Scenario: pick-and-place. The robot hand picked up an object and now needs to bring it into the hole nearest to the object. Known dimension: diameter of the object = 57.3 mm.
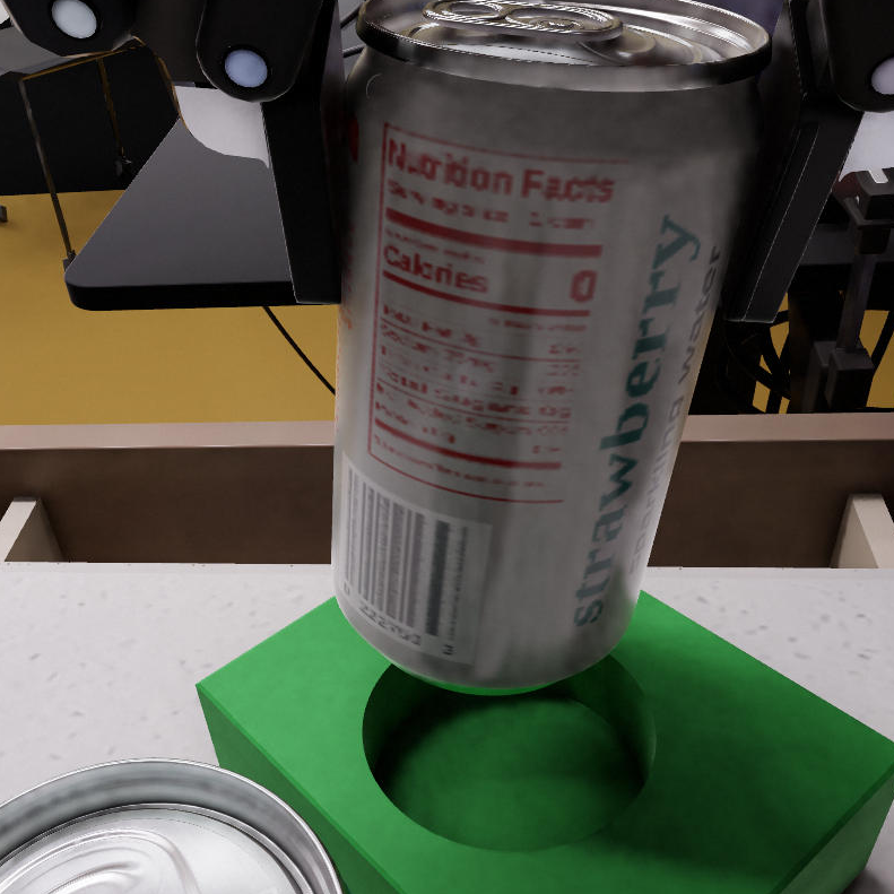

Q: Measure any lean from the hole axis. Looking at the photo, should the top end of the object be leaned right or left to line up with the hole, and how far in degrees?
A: Left, 7°
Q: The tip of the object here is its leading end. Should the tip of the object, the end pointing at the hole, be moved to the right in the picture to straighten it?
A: Yes
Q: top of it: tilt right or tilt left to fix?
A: left
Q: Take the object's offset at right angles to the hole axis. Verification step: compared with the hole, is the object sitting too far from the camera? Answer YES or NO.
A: YES
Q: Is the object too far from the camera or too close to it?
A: Too far from the camera, by 8.9 mm.
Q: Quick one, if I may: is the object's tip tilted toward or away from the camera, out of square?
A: Toward
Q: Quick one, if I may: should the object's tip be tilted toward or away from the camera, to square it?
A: Away
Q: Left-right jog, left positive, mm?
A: -5.4 mm
